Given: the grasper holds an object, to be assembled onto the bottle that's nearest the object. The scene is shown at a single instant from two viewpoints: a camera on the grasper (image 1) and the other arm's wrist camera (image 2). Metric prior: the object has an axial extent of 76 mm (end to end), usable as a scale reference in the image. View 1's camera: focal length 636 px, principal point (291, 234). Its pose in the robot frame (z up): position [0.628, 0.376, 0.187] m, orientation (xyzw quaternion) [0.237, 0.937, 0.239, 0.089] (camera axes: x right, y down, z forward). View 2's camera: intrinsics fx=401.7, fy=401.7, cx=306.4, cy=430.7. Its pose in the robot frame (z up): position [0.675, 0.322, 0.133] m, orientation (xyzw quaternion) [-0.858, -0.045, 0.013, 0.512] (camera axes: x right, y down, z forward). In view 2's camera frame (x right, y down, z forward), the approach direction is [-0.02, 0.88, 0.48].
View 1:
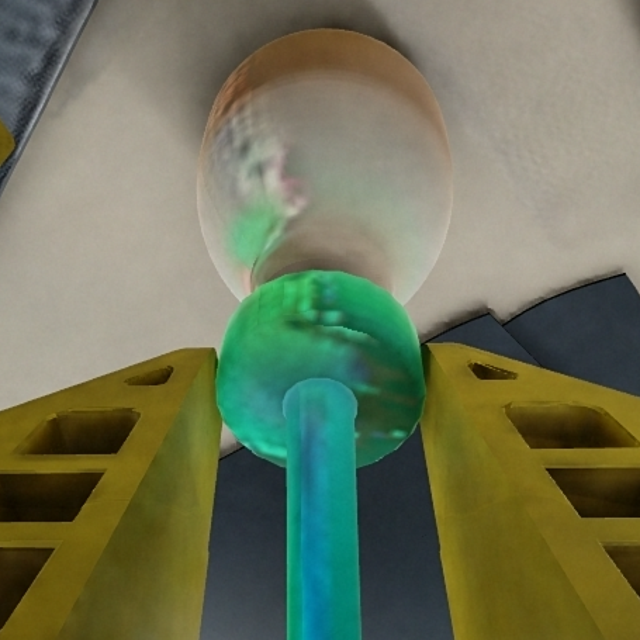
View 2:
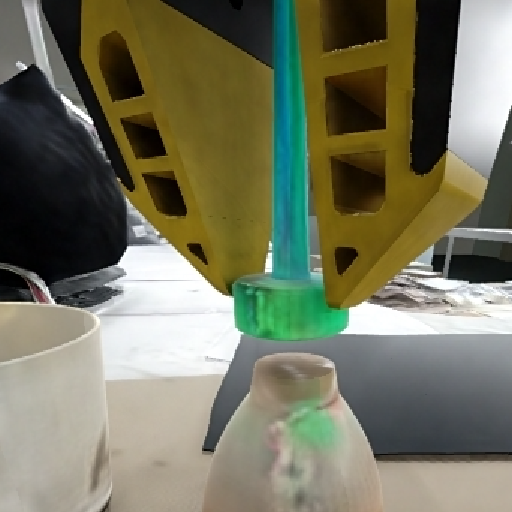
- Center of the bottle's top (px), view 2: (294, 364)
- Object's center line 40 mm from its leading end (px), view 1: (319, 583)
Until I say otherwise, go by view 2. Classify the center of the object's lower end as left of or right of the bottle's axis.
Left
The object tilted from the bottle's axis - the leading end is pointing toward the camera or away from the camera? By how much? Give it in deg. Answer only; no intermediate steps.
Away, 1°
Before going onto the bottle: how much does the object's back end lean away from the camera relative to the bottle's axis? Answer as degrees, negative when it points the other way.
-1
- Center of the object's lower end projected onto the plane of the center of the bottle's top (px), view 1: (321, 308)
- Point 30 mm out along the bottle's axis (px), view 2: (295, 255)
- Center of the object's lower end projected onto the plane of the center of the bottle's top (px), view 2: (291, 366)
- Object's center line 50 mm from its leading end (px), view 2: (288, 99)
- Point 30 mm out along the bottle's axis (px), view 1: (318, 443)
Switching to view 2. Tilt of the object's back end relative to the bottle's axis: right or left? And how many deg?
Left, 1°
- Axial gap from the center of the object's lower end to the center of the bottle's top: 12 mm
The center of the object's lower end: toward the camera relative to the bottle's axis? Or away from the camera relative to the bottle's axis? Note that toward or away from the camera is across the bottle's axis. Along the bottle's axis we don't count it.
Toward
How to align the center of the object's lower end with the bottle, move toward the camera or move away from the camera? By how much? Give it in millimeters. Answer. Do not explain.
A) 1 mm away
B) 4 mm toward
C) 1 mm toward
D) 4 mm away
A
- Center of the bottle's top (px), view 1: (321, 315)
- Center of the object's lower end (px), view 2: (291, 325)
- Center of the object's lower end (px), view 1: (320, 351)
